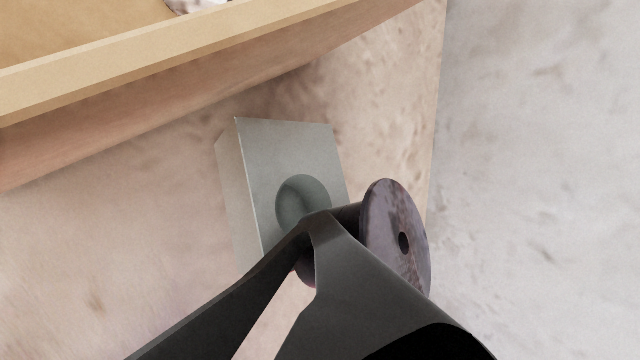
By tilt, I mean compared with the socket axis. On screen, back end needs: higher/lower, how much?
Lower, 2.6°
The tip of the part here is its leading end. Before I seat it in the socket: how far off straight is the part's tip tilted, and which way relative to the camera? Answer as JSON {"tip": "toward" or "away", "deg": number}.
{"tip": "toward", "deg": 7.0}
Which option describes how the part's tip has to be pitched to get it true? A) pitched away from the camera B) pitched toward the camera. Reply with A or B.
A
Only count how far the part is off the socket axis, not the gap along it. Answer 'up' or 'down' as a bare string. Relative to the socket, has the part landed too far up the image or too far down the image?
down
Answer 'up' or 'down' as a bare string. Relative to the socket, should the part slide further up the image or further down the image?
up
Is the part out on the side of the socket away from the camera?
No
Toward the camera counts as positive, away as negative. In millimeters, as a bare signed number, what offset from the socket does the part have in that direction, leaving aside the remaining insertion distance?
1.9
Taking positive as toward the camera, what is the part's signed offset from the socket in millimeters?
+1.9 mm
